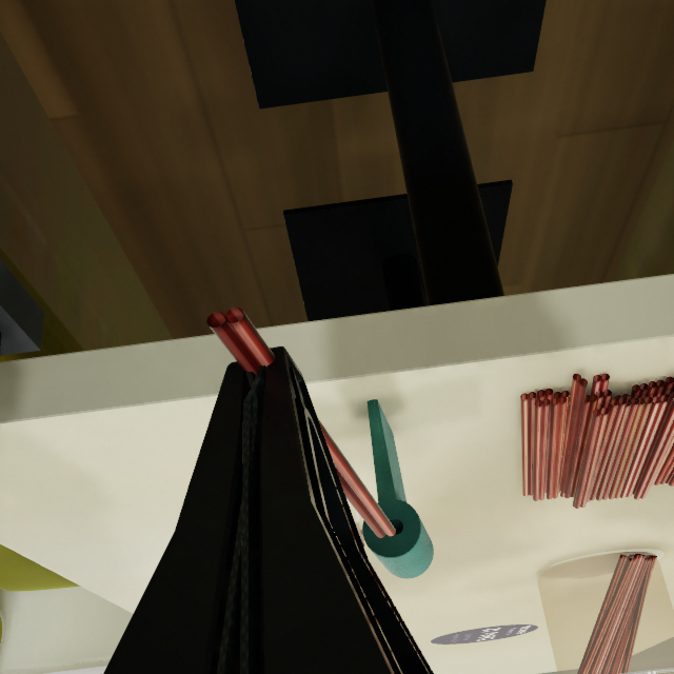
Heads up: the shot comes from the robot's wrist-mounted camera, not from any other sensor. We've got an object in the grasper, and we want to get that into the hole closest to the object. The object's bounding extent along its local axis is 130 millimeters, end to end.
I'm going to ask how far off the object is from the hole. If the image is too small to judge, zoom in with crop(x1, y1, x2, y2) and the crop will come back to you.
crop(310, 470, 460, 620)
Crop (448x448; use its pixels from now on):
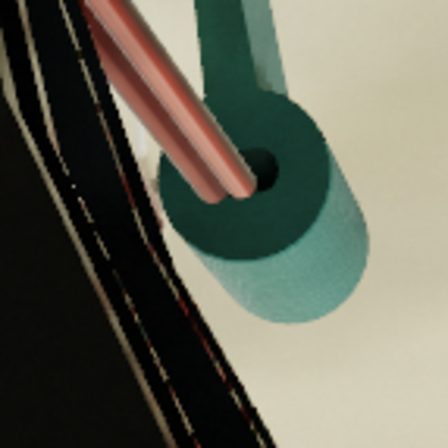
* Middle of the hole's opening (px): (243, 172)
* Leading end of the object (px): (227, 186)
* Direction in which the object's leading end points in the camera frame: [0.24, 0.46, 0.85]
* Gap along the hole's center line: 30.9 mm
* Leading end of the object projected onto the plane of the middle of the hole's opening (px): (273, 252)
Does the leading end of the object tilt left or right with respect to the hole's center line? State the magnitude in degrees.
1 deg right
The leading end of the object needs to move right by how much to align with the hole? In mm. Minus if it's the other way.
-3.1
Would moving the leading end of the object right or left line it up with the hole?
Left
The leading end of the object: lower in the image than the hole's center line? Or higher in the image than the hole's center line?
Lower
